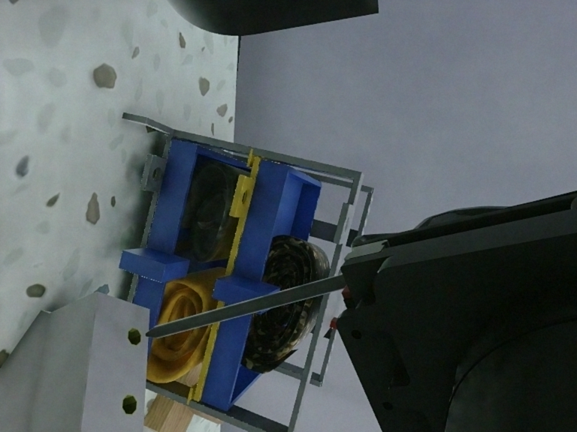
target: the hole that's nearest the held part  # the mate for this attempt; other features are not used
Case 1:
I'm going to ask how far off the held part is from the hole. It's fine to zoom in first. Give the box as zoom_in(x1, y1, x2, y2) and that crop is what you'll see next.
zoom_in(80, 290, 180, 390)
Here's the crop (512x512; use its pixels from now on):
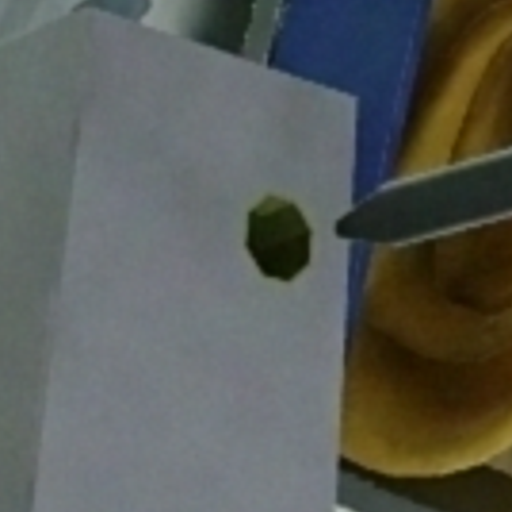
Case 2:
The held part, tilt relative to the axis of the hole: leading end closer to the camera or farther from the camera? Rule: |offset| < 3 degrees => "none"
none
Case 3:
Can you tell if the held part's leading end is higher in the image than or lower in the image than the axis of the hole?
lower
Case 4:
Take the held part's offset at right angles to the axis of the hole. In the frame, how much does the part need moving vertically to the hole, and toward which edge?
1.4 mm, toward the top edge
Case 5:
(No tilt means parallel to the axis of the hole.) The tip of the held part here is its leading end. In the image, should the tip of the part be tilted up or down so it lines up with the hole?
down
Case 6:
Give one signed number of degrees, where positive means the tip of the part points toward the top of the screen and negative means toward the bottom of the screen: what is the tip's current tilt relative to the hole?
4.4
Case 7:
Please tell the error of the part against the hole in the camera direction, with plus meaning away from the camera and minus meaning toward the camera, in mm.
-3.5 mm
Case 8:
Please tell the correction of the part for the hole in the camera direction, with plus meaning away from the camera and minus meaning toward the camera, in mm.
+3.5 mm
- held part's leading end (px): (339, 229)
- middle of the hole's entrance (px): (279, 238)
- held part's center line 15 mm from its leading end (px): (447, 199)
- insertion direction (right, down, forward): [-0.85, 0.38, 0.37]
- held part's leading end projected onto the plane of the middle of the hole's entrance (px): (259, 260)
